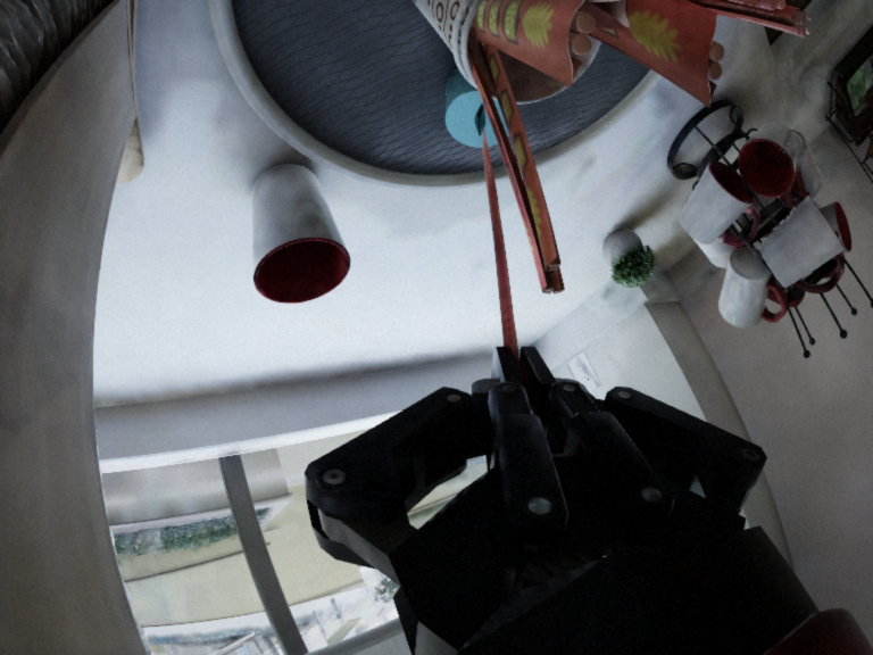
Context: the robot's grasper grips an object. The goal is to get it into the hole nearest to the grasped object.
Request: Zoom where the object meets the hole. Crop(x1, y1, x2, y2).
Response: crop(410, 40, 580, 210)
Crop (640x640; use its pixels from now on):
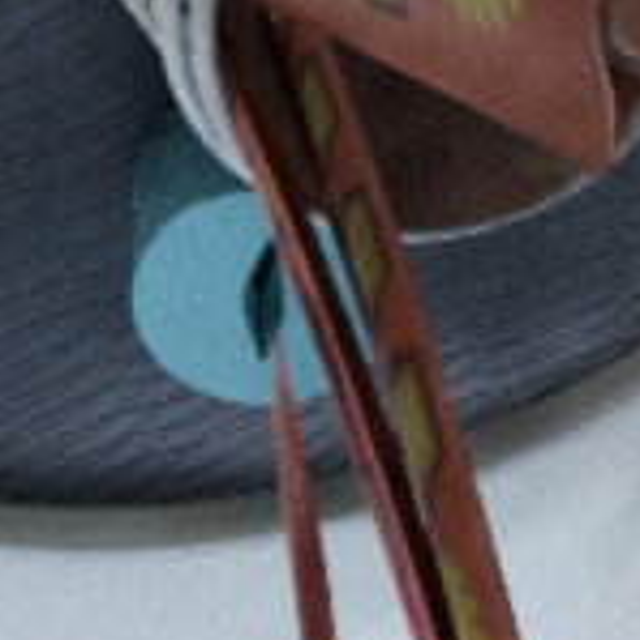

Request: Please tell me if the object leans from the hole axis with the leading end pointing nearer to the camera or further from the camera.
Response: Further

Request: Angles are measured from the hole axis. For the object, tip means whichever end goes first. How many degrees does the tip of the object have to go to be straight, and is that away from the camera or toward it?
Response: 3°, toward the camera

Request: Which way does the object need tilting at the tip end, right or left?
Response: Right

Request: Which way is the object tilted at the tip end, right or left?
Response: Left

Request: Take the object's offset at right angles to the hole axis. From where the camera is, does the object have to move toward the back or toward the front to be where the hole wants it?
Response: front

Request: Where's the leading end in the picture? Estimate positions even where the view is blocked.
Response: (274, 379)

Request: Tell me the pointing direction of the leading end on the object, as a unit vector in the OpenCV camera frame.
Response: [0.01, -0.84, 0.55]

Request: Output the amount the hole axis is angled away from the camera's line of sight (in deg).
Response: 30

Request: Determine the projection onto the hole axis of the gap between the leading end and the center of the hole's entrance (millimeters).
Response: 7.2

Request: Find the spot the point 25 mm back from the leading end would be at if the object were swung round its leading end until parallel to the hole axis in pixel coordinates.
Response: (279, 446)

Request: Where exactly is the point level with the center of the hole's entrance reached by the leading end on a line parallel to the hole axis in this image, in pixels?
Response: (273, 362)
